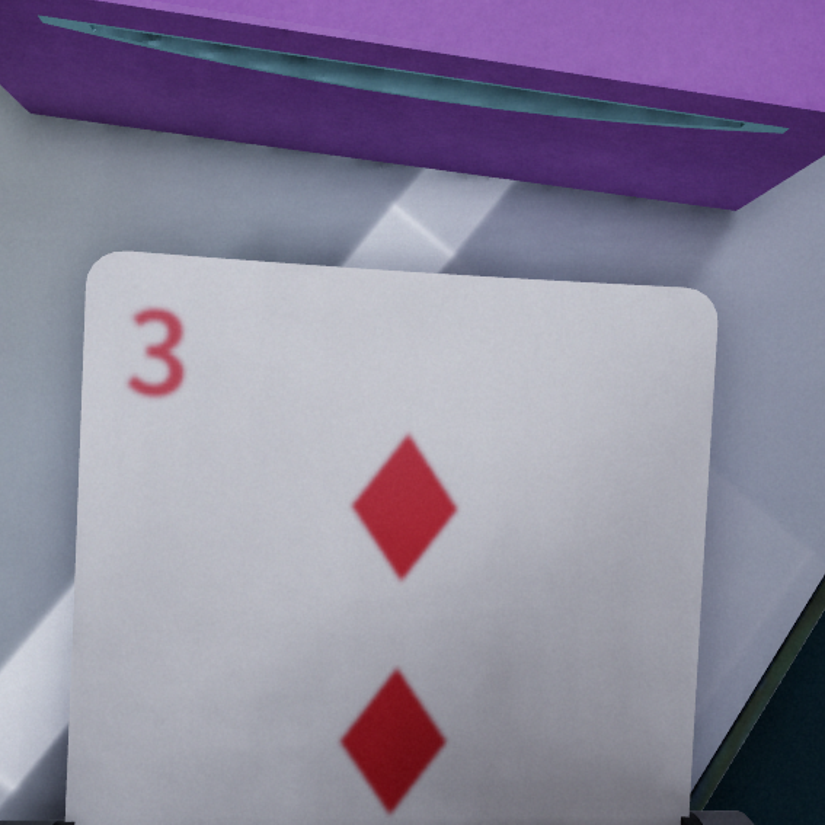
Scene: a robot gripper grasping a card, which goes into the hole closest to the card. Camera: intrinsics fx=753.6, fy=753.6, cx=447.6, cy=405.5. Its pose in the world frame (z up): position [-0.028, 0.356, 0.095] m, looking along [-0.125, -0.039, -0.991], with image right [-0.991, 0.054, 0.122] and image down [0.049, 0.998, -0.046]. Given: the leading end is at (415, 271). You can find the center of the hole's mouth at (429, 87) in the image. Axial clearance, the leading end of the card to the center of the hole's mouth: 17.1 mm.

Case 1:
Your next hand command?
Swing the card's tail end 3° left and 4° closer to the camera, pivoting on its leading end. Then slide it straight in.
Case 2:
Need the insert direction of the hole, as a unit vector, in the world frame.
[-0.16, -0.99, 0.00]
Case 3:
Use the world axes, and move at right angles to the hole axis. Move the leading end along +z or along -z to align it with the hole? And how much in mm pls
0.3 mm +z
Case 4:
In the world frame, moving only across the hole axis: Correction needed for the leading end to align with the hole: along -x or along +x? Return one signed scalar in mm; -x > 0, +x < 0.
-0.5
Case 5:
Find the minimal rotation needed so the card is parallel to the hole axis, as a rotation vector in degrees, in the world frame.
[4, -1, -3]
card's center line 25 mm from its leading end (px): (402, 543)
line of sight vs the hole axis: 64°
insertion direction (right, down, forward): [0.10, -0.99, 0.06]
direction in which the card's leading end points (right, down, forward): [0.05, -1.00, -0.02]
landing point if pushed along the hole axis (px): (435, 89)
